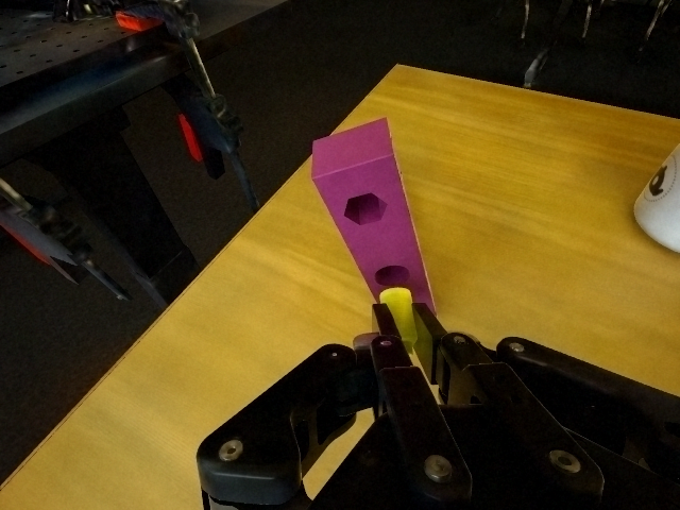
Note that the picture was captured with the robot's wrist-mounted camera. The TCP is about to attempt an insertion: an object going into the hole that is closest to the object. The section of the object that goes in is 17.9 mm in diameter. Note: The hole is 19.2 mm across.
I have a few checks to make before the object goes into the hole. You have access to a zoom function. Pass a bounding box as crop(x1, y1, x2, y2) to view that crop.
crop(340, 250, 450, 360)
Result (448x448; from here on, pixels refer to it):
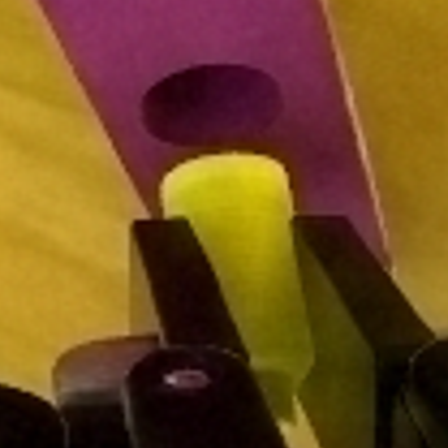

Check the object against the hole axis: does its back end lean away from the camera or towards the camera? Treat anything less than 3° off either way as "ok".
Away

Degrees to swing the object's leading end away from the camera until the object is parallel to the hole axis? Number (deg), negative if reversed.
6.2

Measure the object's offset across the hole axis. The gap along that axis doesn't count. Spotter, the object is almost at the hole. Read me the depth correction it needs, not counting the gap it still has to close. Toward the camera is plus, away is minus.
+2 mm

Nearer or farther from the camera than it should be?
farther

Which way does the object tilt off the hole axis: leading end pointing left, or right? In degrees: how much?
Right, 0.5°

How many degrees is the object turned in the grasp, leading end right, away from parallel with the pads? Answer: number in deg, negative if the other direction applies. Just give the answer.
0.6
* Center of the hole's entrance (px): (211, 107)
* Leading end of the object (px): (223, 181)
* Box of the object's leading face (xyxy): [161, 152, 286, 207]
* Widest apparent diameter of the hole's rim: 147 px
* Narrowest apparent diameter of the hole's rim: 82 px
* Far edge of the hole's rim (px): (216, 146)
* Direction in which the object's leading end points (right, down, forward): [-0.03, -0.84, 0.54]
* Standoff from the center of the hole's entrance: 10 mm
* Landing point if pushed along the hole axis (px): (213, 114)
